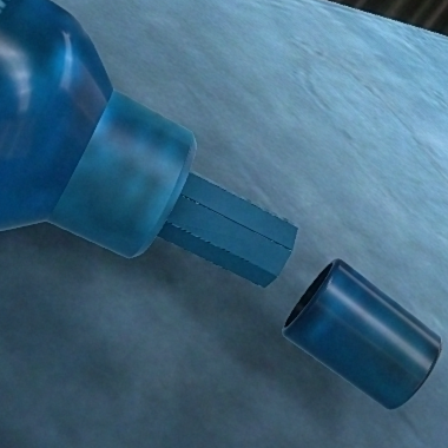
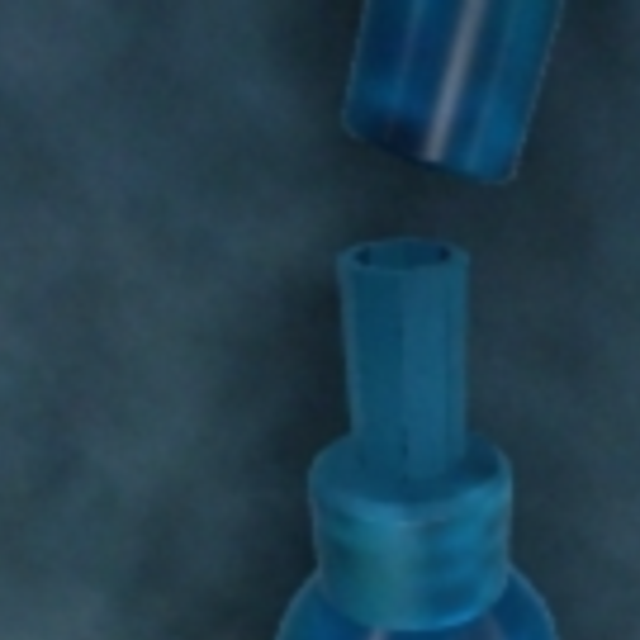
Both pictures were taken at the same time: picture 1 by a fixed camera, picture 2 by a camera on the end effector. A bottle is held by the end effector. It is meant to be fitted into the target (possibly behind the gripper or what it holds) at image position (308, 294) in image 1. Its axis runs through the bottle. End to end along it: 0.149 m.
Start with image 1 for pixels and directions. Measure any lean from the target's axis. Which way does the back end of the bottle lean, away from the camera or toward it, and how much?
Toward the camera, 14 degrees.
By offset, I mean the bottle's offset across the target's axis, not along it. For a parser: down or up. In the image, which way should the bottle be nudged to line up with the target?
down
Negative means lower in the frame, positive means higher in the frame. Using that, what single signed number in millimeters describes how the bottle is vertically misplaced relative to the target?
+2.7 mm
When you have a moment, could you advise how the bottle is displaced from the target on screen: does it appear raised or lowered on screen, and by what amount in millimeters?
Raised, 2.7 mm
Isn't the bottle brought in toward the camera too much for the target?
Yes
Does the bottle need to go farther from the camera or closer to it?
Farther from the camera, by 1.4 mm.
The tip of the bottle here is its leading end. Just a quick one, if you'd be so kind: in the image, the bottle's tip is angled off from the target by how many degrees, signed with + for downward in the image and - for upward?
-10°
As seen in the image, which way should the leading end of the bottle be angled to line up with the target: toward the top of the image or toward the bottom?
bottom
